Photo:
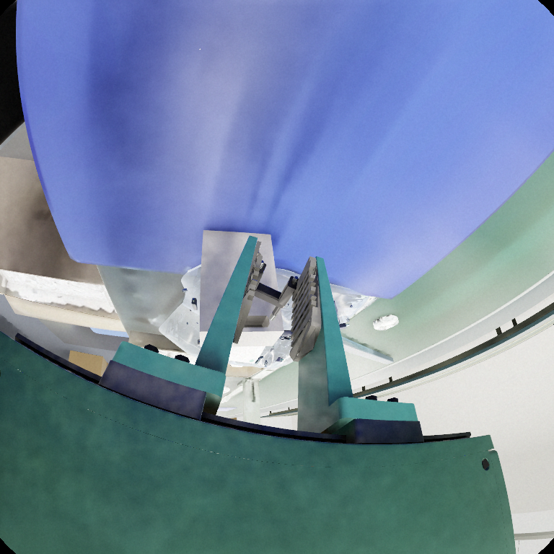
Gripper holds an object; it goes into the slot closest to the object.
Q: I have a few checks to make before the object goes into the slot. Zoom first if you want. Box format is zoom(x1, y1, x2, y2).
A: zoom(190, 260, 290, 360)
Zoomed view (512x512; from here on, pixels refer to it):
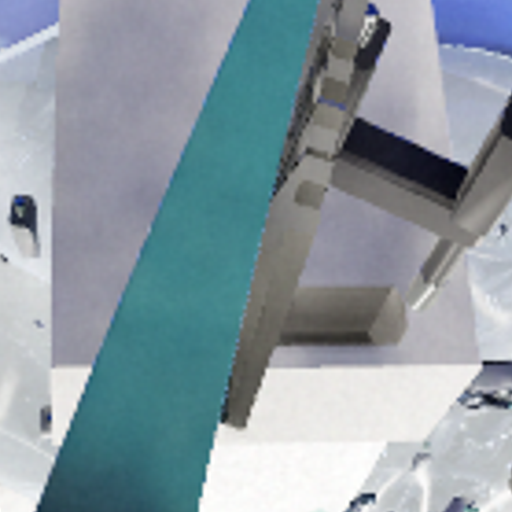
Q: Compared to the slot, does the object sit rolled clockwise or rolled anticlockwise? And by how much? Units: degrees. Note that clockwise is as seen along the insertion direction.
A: 27.0° clockwise
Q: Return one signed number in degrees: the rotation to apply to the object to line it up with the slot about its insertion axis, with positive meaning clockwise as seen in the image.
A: -27.0
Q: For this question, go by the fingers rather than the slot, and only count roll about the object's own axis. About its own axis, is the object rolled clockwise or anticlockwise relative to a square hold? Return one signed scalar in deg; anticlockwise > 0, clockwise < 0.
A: -10.9
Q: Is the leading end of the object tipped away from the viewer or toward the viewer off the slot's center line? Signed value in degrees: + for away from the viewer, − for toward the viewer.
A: -1.5
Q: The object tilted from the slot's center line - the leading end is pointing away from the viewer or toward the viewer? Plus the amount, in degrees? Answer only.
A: 1.5° toward
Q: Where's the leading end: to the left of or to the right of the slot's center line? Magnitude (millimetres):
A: 3 mm right
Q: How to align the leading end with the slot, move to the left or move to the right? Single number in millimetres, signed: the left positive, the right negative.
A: 3
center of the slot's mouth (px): [309, 315]
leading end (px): [350, 271]
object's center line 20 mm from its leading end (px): [386, 196]
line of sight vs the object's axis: 28.5°
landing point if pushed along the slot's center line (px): [327, 320]
